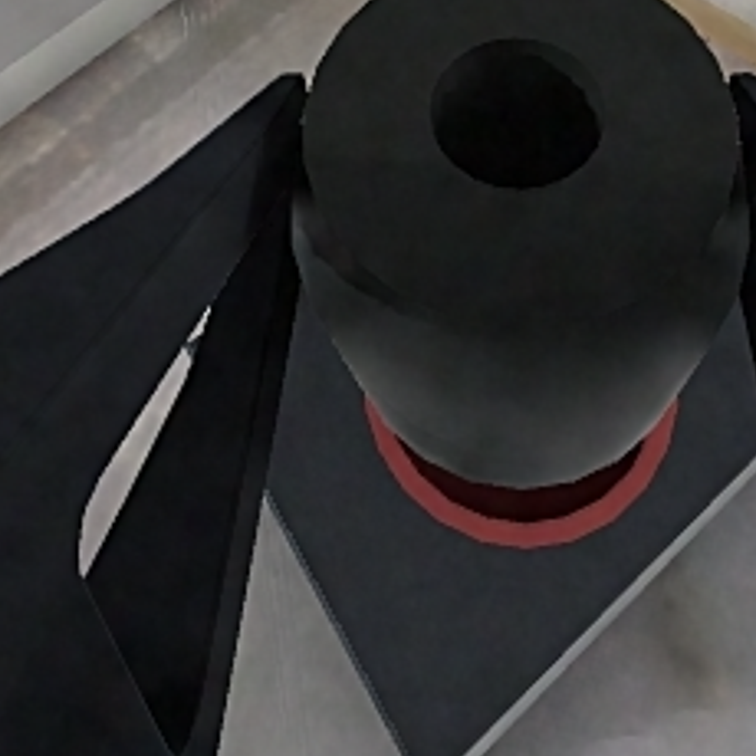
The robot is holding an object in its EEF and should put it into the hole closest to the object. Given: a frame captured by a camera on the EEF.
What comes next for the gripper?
Move the object 0.7 mm to the right and 9.1 mm away from the viewer. Then guide it straight in.
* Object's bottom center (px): (515, 291)
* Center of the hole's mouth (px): (518, 362)
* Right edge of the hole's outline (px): (658, 370)
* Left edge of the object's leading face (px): (343, 282)
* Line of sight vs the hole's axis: 19°
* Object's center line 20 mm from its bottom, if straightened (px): (516, 224)
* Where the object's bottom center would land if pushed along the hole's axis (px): (513, 414)
